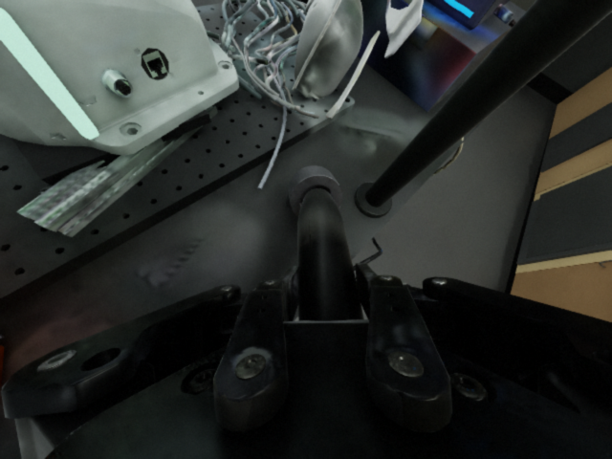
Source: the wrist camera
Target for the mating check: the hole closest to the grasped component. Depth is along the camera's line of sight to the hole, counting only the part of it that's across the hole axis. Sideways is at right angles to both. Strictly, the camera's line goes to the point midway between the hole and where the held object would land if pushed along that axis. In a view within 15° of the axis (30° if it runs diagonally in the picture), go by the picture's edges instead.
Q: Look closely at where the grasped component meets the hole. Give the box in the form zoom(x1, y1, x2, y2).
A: zoom(220, 150, 400, 330)
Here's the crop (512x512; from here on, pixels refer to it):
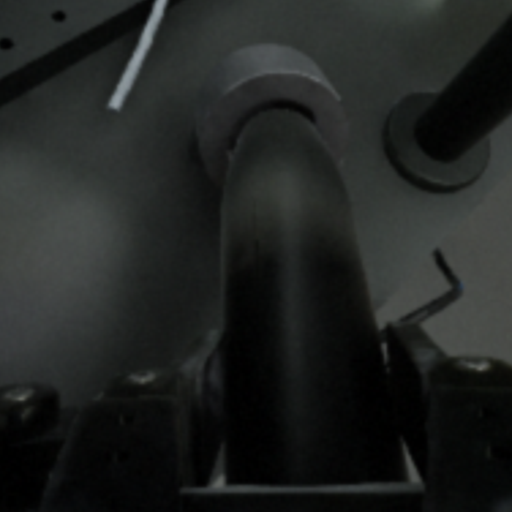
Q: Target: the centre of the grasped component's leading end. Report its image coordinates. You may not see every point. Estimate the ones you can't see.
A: (277, 136)
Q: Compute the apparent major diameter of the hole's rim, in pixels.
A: 98
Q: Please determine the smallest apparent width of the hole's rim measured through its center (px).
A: 84
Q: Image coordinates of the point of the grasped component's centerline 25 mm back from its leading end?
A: (283, 192)
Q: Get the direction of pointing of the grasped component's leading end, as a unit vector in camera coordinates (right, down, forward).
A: [-0.04, -0.79, 0.61]
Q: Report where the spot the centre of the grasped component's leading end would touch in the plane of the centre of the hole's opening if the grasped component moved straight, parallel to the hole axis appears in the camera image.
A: (274, 129)
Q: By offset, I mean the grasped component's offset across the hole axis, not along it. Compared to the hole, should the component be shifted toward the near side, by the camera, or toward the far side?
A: Toward the far side, 5.7 mm.
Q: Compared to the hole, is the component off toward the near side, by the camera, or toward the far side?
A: Toward the near side, 5.7 mm.
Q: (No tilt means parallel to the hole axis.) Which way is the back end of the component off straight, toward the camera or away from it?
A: Away from the camera, by 13°.
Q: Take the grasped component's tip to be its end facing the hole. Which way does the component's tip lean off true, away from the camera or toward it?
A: Toward
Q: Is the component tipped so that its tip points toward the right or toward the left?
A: Its tip points toward the right.
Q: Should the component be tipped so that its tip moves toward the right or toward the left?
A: Its tip should move toward the left.
